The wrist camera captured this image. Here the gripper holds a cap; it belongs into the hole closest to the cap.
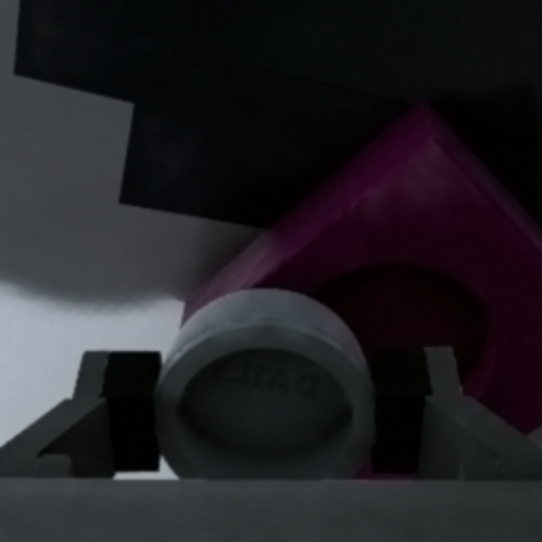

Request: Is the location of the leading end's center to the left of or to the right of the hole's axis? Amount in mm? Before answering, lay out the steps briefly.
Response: Leading end at (264, 372), hole at (387, 357)
Gap along the axis ≈ 14.9 mm
Pushed straight in, it lands at (266, 335)
Its miss has a component of 119.9 px left
Scale that way ≈ 4.95 px/mm
Offset = 119.9 / 4.95 = 24.2 mm
=> 24.2 mm left

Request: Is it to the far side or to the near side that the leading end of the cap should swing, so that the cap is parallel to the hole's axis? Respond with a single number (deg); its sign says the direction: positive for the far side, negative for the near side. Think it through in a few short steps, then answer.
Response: Leading end at (264, 372)
10 mm back along its center line: (263, 399)
If it were straight, that would be at (262, 400)
The difference has a component of 0.5 px to the near side
At about 4.52 px/mm, that's 0.5 / 4.52 = 0.1 mm
Its rear end leans asin(0.1 / 10) = 1° that way, so its leading end points to the far side
=> -1

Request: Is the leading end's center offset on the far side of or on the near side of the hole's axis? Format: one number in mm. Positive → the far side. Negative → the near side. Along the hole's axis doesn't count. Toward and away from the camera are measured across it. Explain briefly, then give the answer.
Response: Leading end at (264, 372), hole at (387, 357)
Gap along the axis ≈ 14.9 mm
Pushed straight in, it lands at (266, 335)
Its miss has a component of 26.9 px to the near side
Scale that way ≈ 4.24 px/mm
Offset = 26.9 / 4.24 = 6.3 mm
=> -6.3
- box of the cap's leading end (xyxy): [168, 285, 361, 451]
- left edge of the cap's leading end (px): (168, 377)
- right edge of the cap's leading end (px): (362, 368)
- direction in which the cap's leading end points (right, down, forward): [0.12, -0.53, 0.84]
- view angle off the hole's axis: 30 degrees
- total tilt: 1 degree
